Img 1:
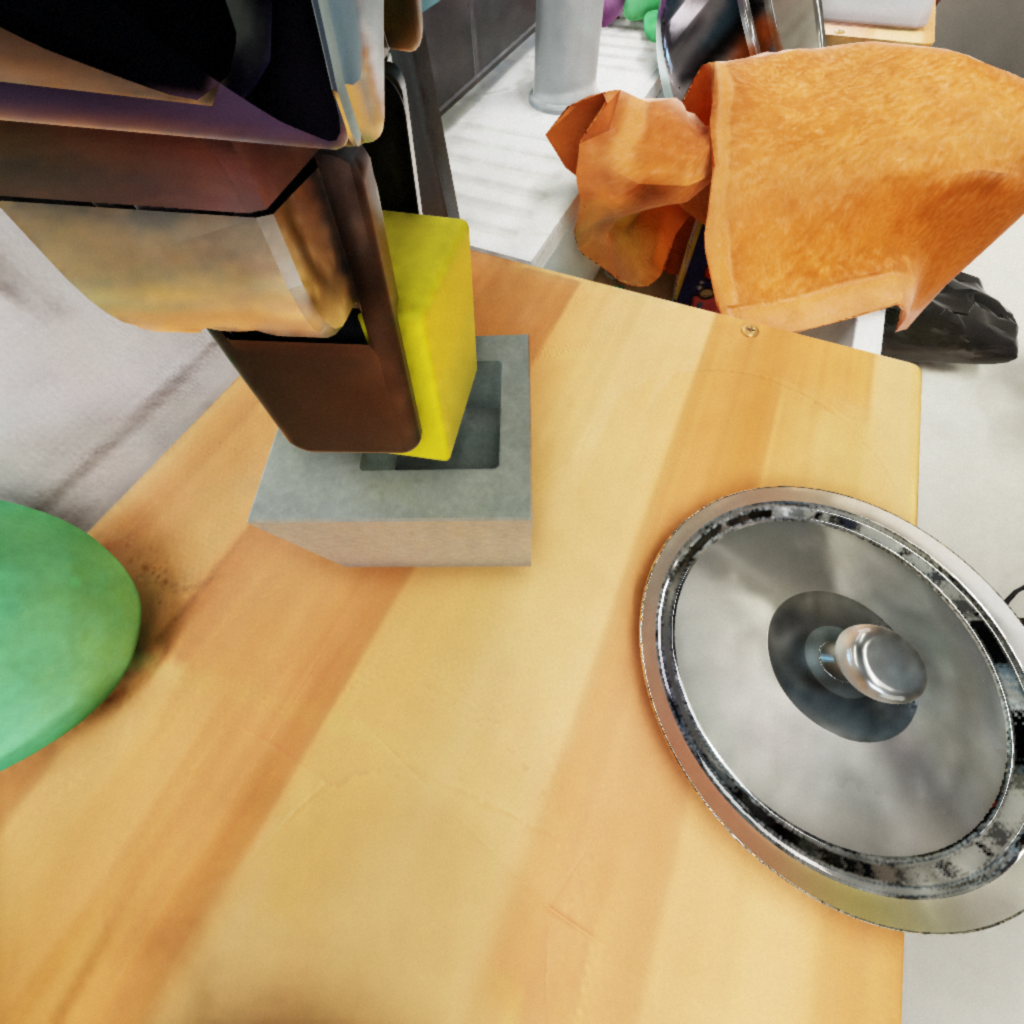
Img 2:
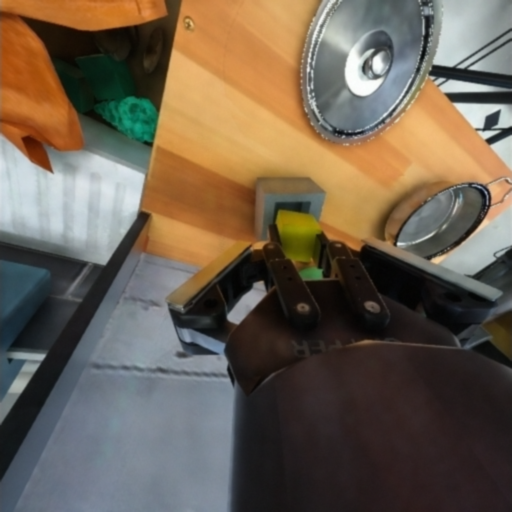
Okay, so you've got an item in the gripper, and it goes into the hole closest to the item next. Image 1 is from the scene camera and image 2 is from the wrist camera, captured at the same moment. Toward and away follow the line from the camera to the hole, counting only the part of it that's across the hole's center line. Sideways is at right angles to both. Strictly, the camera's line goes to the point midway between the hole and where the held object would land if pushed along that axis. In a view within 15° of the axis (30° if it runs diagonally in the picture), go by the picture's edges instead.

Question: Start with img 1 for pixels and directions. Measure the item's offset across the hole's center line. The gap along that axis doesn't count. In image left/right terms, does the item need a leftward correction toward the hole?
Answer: No
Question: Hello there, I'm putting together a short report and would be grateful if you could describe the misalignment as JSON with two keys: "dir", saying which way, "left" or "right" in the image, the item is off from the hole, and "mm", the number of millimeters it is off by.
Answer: {"dir": "left", "mm": 6.2}
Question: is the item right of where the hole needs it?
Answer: no
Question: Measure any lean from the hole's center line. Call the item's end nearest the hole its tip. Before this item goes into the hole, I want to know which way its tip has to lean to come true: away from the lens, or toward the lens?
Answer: Away from the lens
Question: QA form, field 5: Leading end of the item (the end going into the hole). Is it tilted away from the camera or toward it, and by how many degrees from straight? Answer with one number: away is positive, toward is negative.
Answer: -5°
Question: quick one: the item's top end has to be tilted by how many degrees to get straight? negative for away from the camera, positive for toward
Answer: +5°
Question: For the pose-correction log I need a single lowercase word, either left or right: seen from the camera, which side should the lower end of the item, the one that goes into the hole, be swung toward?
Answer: right
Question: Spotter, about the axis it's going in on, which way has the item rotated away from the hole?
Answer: Clockwise
